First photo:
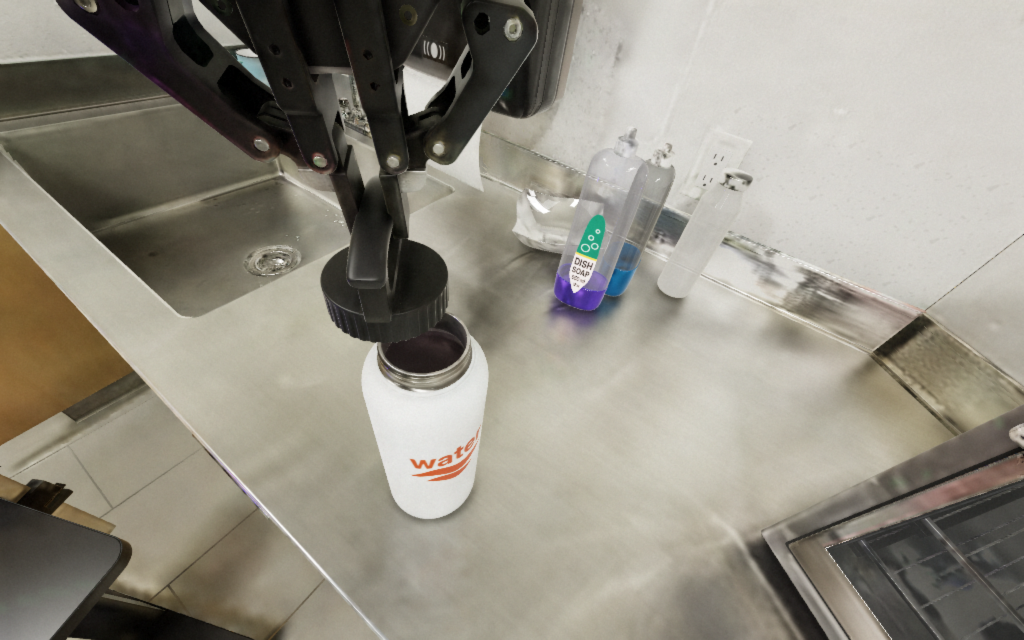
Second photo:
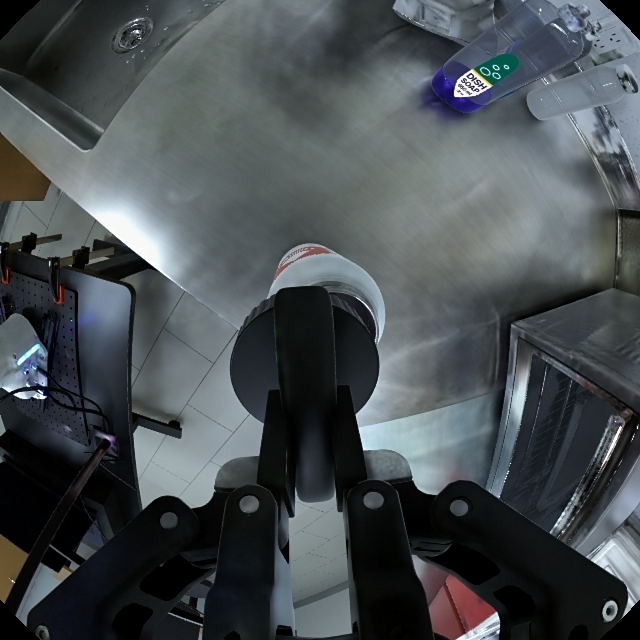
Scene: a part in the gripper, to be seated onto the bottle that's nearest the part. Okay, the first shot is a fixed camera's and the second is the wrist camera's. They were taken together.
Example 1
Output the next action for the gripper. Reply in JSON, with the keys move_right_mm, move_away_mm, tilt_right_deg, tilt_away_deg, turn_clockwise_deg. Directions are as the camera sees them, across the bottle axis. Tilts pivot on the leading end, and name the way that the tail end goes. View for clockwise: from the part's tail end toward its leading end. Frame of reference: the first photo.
{"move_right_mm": 18.3, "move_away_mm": -6.5, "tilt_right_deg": 0, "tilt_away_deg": 0, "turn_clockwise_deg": 0}

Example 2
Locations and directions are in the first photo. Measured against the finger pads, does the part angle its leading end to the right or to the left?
Left
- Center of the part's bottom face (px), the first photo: x=390, y=299
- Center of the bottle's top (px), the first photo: x=425, y=338
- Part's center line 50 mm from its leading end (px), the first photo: x=379, y=227
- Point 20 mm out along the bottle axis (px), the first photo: x=423, y=317
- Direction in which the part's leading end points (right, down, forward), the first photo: [-0.12, 0.68, 0.72]
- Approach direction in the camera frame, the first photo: [-0.13, 0.69, 0.71]
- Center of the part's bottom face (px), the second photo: x=303, y=354
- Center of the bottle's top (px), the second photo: x=332, y=336
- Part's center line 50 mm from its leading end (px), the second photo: x=308, y=413
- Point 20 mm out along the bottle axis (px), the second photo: x=337, y=349
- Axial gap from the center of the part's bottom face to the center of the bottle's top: 31.3 mm
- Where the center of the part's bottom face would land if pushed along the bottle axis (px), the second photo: x=301, y=333
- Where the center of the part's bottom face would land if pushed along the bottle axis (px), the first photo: x=395, y=334

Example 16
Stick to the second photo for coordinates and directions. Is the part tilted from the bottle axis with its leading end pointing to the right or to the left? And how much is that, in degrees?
0 degrees
